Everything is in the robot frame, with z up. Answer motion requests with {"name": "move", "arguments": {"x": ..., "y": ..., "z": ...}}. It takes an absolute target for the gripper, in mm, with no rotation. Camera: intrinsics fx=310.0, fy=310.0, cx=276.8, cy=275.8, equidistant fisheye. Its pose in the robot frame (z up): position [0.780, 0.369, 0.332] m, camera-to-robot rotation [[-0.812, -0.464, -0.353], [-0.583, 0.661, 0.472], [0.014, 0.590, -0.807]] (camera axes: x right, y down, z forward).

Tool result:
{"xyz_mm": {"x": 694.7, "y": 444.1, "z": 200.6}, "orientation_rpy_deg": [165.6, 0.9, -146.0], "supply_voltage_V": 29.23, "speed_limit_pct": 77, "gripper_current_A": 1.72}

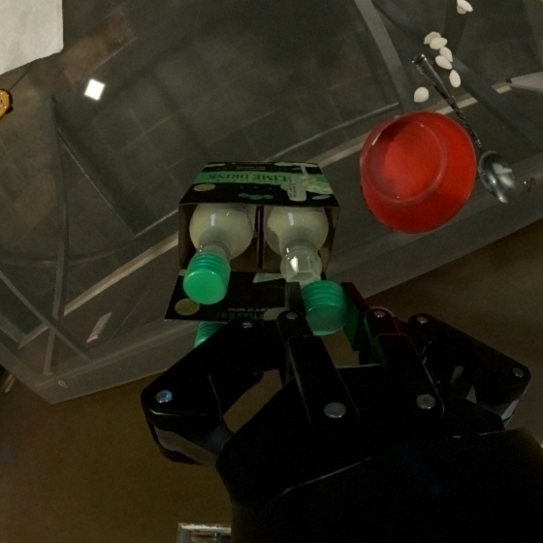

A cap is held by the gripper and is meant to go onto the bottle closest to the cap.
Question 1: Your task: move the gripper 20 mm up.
{"name": "move", "arguments": {"x": 694.7, "y": 444.1, "z": 220.6}}
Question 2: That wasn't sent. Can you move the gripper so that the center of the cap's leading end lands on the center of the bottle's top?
{"name": "move", "arguments": {"x": 702.8, "y": 447.3, "z": 192.1}}
